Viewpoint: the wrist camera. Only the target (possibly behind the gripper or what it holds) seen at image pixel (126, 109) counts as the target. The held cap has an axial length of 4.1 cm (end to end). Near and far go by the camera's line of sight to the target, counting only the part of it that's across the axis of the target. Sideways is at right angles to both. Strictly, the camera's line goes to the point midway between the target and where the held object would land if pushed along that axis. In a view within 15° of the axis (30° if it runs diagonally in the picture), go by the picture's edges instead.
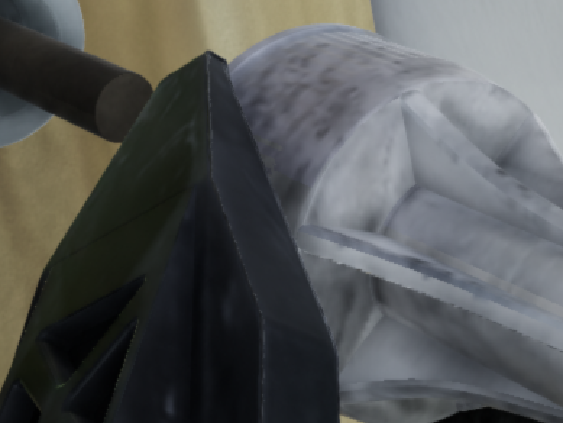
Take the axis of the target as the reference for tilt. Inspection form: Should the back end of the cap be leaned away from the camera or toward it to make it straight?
The back end should be leaned 7.1° away from the camera.
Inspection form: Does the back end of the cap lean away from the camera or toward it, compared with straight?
The back end leans 7.1° toward the camera.
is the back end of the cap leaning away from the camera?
no
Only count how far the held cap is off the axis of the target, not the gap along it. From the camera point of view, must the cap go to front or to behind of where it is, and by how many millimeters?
To behind, 4.4 mm
